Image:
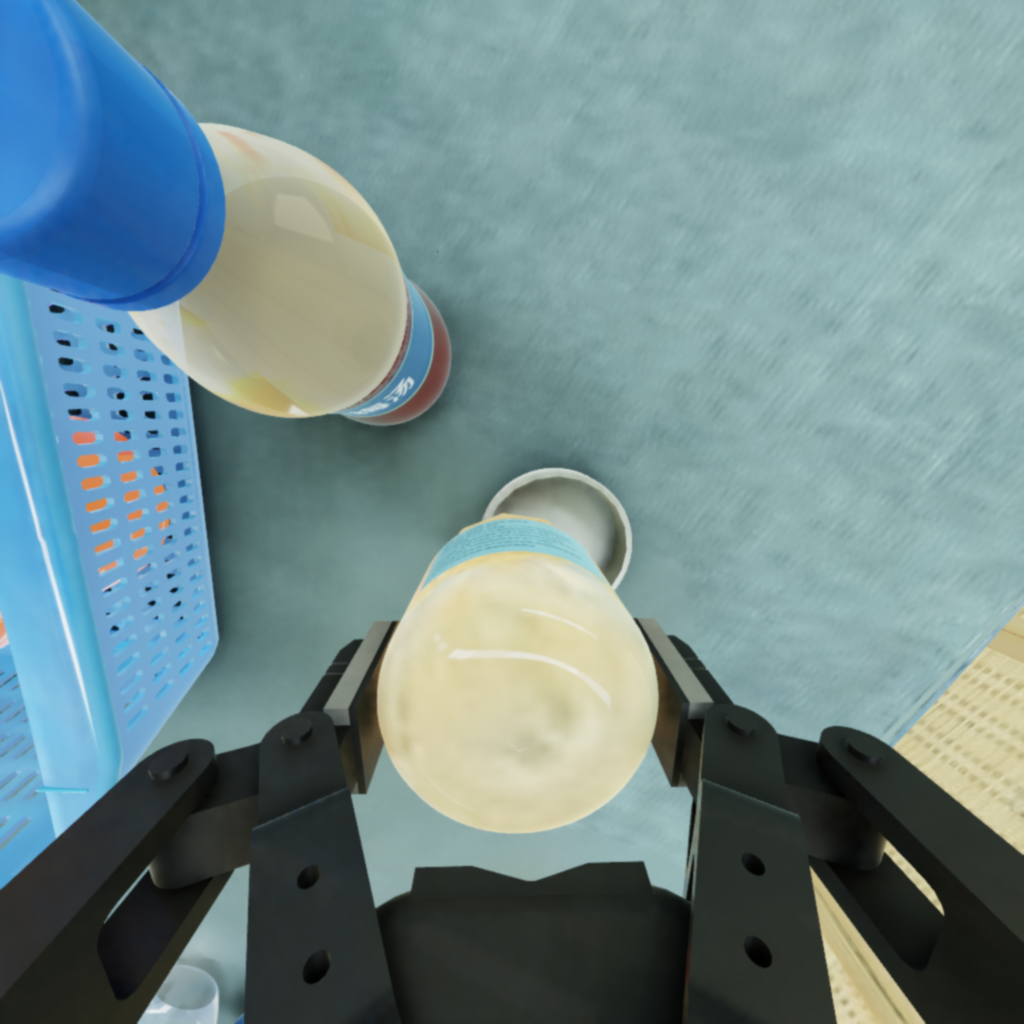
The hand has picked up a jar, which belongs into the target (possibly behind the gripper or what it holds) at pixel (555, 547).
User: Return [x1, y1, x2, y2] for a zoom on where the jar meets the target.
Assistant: [310, 390, 710, 790]
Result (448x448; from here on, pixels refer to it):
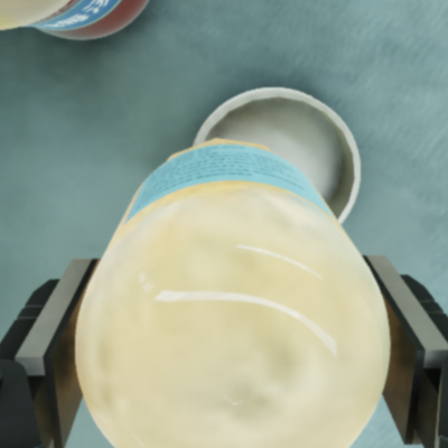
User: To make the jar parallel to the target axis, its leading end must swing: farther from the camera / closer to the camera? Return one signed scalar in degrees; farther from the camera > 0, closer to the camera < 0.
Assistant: 1
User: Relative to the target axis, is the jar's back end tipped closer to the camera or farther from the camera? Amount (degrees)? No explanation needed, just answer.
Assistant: 1° farther
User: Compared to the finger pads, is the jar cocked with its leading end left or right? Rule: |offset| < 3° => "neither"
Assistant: neither
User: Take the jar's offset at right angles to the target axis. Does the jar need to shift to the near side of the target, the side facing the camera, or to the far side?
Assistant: near
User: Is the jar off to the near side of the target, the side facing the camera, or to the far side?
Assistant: far
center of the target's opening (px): (274, 176)
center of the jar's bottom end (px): (226, 225)
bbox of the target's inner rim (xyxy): [194, 97, 354, 251]
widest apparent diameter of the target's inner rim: 160 px
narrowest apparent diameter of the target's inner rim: 151 px
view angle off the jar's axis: 23°
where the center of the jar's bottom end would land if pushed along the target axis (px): (225, 201)
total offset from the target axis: 22 mm
